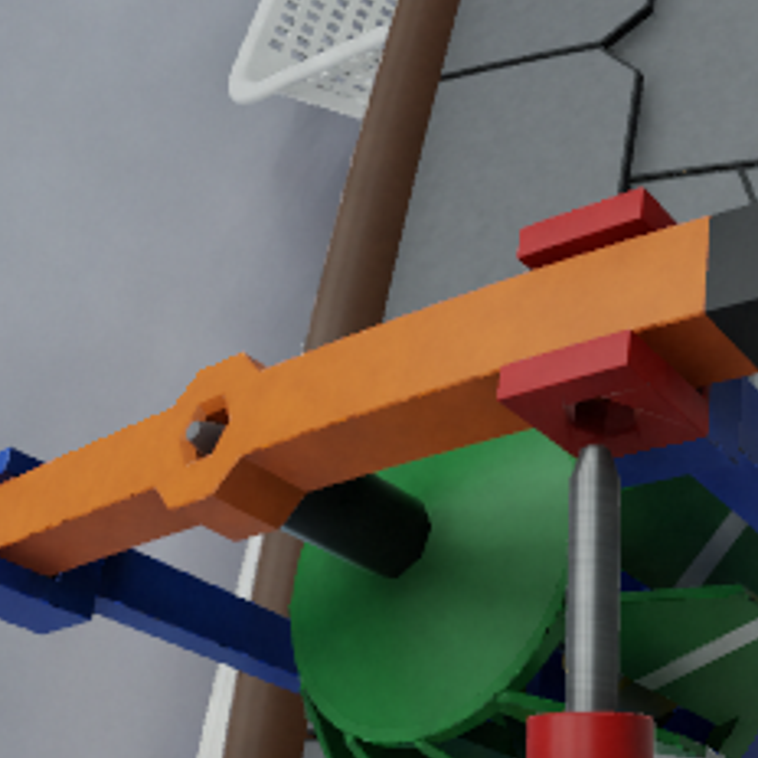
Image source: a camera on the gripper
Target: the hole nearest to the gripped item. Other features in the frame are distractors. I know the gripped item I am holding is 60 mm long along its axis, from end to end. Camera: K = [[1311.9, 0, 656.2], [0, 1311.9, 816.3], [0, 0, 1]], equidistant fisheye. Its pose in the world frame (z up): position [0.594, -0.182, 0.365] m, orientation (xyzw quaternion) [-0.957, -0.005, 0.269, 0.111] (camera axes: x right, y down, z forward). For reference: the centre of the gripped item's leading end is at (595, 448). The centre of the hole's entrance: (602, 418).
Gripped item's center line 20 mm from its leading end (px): (593, 614)
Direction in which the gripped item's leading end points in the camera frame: [0.01, -1.00, 0.03]
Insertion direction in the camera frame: [0.07, -0.98, 0.21]
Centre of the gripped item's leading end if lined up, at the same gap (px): (600, 439)
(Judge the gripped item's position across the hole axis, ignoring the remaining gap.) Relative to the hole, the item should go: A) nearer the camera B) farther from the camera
A
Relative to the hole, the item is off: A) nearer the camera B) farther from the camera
B
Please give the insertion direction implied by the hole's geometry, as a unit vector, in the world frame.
[0.00, 1.00, 0.01]
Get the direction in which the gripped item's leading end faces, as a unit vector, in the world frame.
[0.04, 0.98, 0.18]
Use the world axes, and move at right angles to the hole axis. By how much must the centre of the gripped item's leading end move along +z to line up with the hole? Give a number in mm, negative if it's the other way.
1.6
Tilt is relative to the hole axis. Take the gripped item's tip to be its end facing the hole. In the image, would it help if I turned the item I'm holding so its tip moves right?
Yes
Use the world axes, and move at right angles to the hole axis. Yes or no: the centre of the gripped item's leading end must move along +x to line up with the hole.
Yes
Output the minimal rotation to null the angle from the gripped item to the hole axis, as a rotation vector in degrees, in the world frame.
[-10, 0, 2]
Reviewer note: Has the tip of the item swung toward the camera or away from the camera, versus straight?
The tip has swung 10° toward the camera.
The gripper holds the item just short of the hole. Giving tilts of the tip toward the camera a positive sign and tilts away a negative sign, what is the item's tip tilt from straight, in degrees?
+10°
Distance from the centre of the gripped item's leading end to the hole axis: 2.3 mm
